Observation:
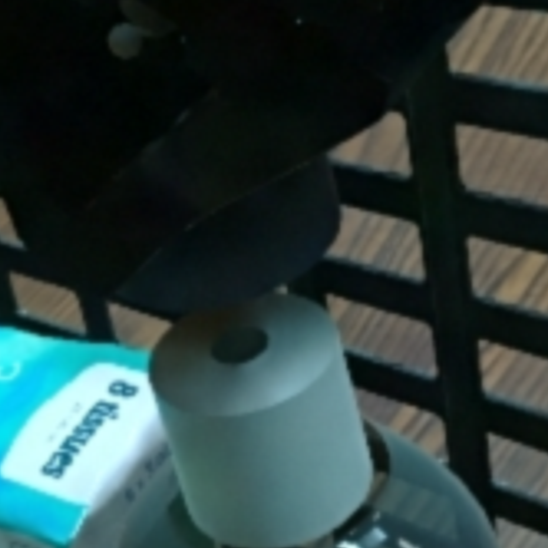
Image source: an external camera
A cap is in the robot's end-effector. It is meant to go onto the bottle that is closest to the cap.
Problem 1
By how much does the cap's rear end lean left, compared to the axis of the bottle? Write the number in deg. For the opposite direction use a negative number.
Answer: 0
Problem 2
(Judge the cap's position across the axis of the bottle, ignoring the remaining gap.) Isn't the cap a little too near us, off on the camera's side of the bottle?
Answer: No
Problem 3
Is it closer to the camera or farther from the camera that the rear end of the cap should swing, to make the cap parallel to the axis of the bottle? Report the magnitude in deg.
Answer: Closer, 1 degree
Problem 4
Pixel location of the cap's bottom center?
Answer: [220, 236]
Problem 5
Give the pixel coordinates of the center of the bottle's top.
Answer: [239, 345]
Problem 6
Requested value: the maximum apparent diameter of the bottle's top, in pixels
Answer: 194 px
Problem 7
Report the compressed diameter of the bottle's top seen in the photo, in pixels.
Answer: 116 px
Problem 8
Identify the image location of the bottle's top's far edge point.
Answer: [224, 291]
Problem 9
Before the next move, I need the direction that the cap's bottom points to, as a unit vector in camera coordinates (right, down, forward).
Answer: [0.27, 0.77, 0.57]
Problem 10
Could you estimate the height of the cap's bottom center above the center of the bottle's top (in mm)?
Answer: 14 mm
